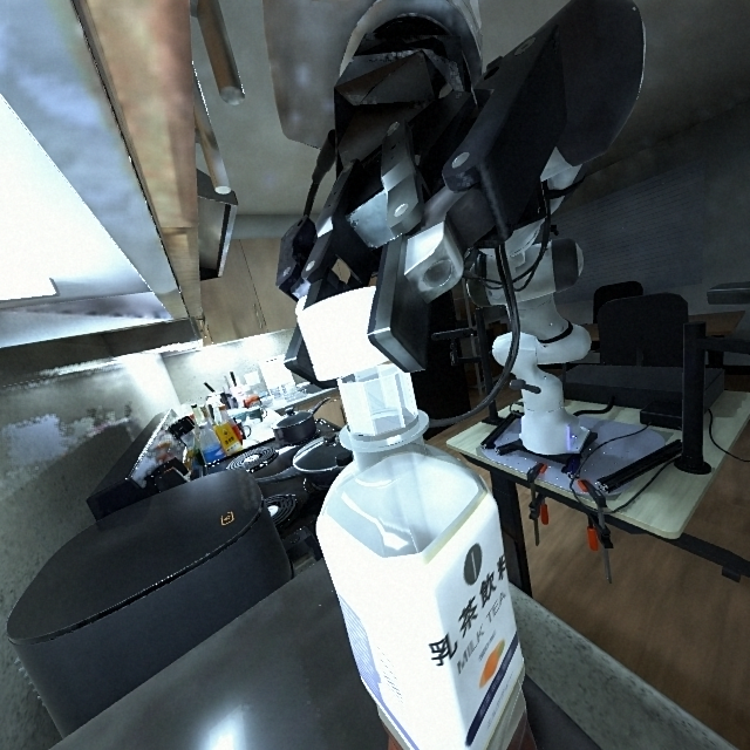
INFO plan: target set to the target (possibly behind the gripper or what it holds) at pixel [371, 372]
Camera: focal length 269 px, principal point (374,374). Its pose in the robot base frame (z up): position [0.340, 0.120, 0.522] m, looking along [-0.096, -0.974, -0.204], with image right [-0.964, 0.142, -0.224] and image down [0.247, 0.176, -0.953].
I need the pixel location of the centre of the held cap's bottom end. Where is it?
(363,364)

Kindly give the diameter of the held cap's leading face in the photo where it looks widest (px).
96 px

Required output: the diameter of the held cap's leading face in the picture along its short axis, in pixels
9 px

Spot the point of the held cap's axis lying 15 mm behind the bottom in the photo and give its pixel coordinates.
(349,321)

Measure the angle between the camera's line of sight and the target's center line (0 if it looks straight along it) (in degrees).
78.8°

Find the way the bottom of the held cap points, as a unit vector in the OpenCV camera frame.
[0.30, 0.94, 0.15]

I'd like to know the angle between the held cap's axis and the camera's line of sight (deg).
84.5°

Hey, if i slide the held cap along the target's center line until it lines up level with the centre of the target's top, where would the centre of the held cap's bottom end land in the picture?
(366,376)

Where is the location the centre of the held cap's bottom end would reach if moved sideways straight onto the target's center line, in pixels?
(368,361)

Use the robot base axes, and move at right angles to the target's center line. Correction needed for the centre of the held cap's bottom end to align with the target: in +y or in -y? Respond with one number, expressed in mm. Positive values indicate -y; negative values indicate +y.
4.2

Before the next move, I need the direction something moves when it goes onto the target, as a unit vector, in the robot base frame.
[0.00, 0.00, -1.00]

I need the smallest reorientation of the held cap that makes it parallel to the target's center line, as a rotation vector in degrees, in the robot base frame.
[-4, -4, 0]

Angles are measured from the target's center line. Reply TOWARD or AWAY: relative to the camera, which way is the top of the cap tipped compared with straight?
AWAY

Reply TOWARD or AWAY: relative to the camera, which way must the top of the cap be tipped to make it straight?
TOWARD

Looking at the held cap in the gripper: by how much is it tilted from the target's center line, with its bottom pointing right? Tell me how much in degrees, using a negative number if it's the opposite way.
4.6

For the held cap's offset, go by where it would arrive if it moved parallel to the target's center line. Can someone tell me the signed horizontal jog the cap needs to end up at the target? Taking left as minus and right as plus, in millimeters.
+1.9 mm

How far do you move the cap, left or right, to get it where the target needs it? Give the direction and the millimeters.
1.9 mm right
